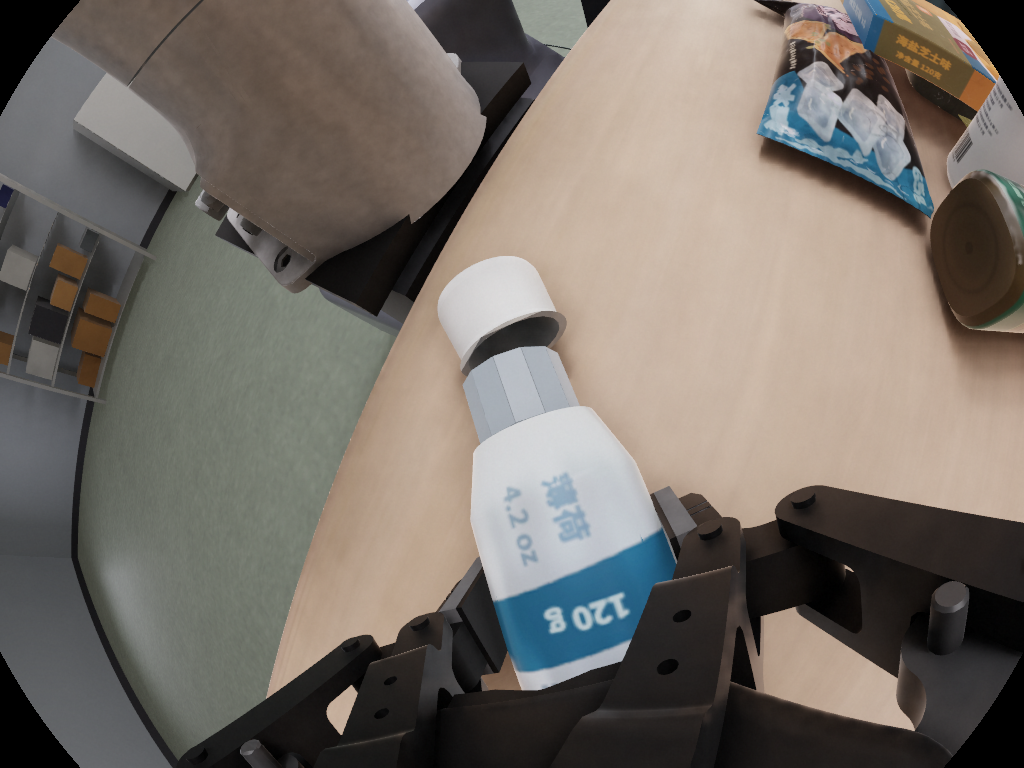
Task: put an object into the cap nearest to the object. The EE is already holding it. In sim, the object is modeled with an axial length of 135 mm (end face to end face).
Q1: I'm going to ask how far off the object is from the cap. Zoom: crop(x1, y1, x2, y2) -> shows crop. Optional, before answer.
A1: crop(220, 278, 710, 768)
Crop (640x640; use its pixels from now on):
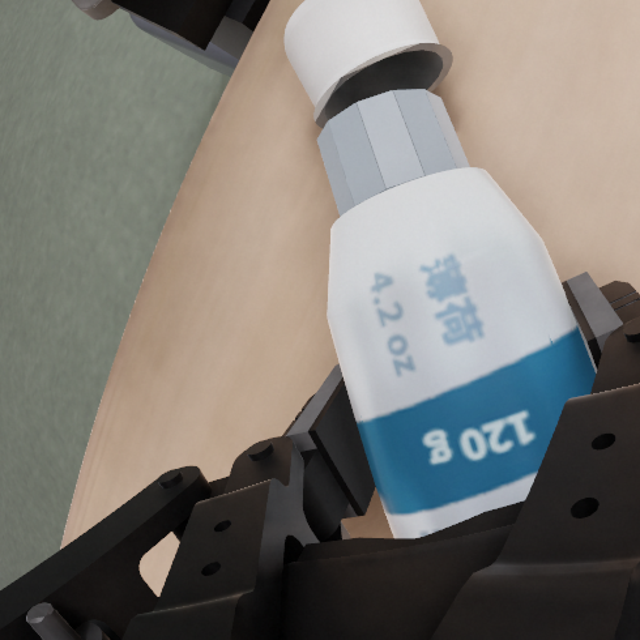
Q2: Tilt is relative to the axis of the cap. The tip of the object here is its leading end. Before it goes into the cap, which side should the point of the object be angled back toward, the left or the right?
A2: It should be angled back toward the left.
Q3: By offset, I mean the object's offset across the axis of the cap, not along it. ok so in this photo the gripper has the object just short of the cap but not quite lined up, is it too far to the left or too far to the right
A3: too far to the left
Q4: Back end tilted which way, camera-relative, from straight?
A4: Toward the camera.
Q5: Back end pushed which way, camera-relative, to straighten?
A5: Away from the camera.
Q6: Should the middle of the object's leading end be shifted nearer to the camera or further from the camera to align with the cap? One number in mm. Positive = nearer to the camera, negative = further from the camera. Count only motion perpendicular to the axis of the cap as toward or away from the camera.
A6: -4
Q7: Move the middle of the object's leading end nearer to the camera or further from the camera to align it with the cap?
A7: further
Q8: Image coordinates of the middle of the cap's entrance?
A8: (384, 90)
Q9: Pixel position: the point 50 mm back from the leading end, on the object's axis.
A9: (450, 320)
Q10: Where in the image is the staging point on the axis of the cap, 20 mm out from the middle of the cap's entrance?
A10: (418, 156)
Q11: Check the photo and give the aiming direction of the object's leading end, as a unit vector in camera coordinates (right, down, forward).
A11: [-0.31, -0.86, 0.41]
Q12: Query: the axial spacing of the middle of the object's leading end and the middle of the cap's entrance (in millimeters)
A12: 10 mm
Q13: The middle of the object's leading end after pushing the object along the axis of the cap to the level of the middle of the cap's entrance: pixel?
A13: (365, 93)
